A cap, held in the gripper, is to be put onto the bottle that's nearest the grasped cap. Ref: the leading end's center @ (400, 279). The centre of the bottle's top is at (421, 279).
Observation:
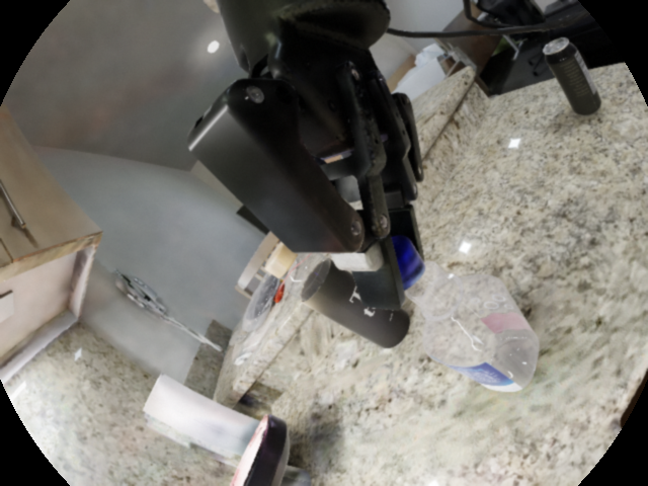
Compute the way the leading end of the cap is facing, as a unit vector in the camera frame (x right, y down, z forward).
[0.55, 0.83, 0.10]
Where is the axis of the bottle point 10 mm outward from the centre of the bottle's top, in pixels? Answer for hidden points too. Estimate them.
(410, 270)
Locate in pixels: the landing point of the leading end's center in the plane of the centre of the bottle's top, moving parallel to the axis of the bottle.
(415, 290)
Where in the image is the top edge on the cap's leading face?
(423, 263)
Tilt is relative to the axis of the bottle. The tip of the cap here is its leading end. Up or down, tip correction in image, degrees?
Up 19°
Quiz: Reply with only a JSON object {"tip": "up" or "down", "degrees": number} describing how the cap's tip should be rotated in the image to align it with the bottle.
{"tip": "up", "degrees": 19}
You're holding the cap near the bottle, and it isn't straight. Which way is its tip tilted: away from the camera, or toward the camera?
toward
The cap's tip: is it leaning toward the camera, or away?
toward
